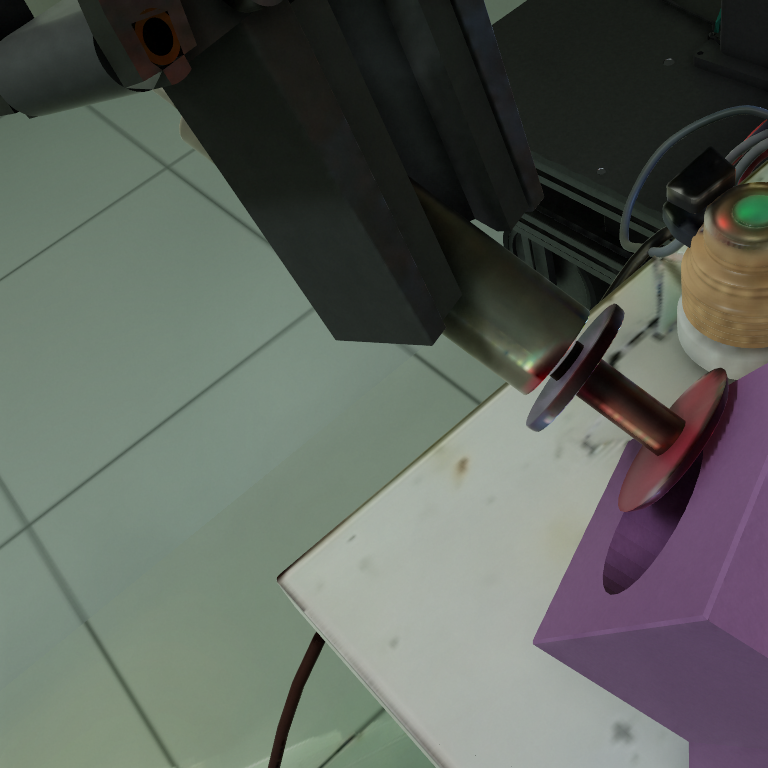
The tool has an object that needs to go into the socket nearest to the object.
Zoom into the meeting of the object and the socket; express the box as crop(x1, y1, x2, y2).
crop(298, 200, 768, 670)
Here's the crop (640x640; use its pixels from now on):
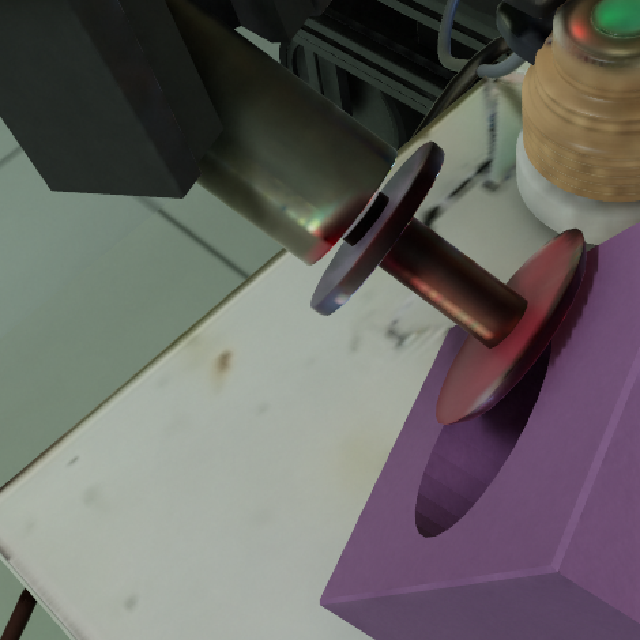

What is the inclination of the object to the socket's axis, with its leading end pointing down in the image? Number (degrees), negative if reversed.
5

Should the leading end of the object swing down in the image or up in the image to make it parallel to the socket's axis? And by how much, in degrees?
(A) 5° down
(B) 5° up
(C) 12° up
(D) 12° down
B

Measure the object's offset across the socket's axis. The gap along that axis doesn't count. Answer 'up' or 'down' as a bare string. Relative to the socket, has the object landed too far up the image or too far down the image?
up

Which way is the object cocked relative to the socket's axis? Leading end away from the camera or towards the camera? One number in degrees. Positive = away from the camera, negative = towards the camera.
-2

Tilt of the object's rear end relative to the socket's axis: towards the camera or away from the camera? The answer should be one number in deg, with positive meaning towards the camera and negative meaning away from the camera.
-2

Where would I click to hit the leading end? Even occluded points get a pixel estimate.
(521, 334)

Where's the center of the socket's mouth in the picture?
(481, 425)

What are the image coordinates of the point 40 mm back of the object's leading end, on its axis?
(283, 158)

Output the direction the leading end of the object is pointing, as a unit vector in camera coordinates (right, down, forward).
[0.80, 0.60, -0.02]

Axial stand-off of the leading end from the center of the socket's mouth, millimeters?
2.0 mm

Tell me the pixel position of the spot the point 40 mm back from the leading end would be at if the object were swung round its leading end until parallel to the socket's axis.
(271, 177)

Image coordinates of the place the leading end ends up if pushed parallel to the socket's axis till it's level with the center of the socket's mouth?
(534, 342)
